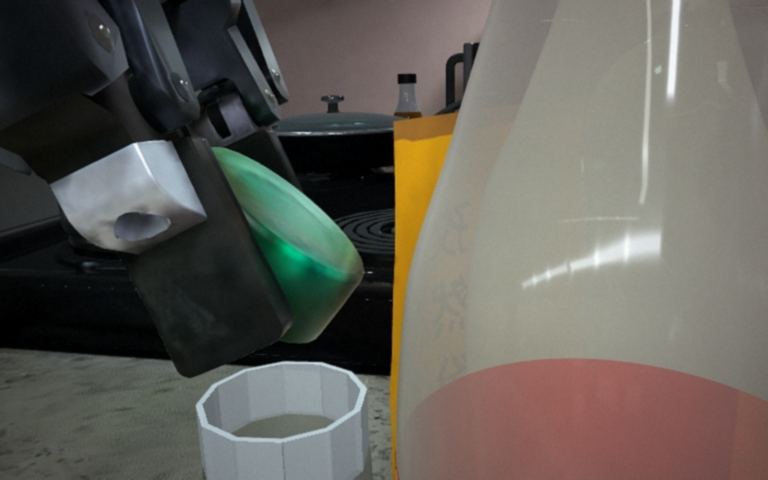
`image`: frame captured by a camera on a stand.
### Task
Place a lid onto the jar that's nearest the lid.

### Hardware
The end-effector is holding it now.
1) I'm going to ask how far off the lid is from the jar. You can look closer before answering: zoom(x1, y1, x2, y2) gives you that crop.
zoom(20, 30, 470, 480)
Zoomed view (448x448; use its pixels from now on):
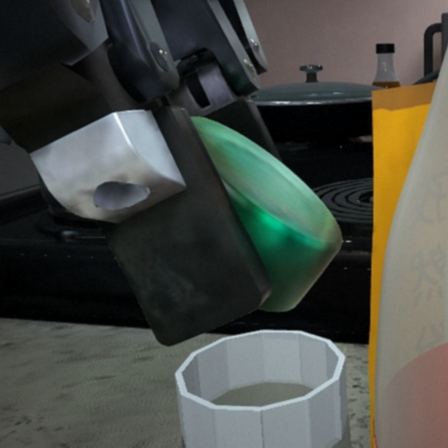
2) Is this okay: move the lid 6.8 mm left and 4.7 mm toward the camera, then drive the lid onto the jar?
Not yet. That move goes the wrong way. Swing the lid's top 39° left and 11° away from the camera, pivoting on its leading end. Shift the lid 6.8 mm right and 4.7 mm toward the camera. Then push it straight on.
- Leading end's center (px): [219, 242]
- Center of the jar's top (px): [261, 365]
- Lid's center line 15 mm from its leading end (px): [260, 189]
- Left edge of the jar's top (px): [175, 376]
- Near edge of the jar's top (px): [267, 409]
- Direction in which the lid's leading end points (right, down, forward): [-0.62, 0.76, 0.19]
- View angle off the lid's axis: 68°
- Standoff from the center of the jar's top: 27.2 mm
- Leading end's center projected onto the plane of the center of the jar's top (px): [229, 359]
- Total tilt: 40°
